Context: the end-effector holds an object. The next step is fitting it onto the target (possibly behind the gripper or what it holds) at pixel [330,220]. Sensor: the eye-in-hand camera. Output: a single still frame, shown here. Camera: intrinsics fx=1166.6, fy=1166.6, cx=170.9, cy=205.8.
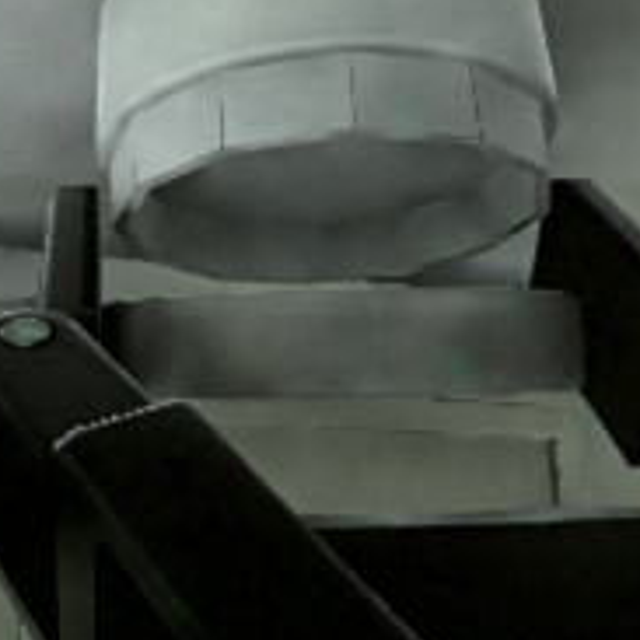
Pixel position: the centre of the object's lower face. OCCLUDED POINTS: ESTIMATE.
[328, 299]

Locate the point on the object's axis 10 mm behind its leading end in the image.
[330, 374]

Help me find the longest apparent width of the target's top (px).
436 px

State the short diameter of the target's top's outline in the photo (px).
152 px

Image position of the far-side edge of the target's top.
[334, 284]

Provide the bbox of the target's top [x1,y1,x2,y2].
[116, 130, 551, 284]

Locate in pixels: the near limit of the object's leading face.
[322, 287]

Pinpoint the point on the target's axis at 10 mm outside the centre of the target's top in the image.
[336, 293]

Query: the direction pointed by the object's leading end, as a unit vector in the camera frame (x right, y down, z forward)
[-0.02, -0.99, 0.12]

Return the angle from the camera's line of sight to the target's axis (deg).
70°

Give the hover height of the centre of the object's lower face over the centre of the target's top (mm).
8.9 mm

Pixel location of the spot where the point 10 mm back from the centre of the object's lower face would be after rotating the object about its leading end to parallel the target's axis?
[334, 372]

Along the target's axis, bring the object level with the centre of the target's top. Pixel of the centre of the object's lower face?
[323, 237]

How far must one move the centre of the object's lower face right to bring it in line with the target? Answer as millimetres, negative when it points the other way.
+1.1

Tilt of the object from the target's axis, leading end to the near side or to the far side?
Near side

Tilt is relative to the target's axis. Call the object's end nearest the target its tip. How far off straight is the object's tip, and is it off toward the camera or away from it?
14°, toward the camera

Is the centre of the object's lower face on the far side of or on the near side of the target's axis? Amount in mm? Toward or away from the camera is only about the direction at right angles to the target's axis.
Far side, 6.3 mm

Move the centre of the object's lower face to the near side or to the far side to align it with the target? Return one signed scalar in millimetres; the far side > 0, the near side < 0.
-6.3
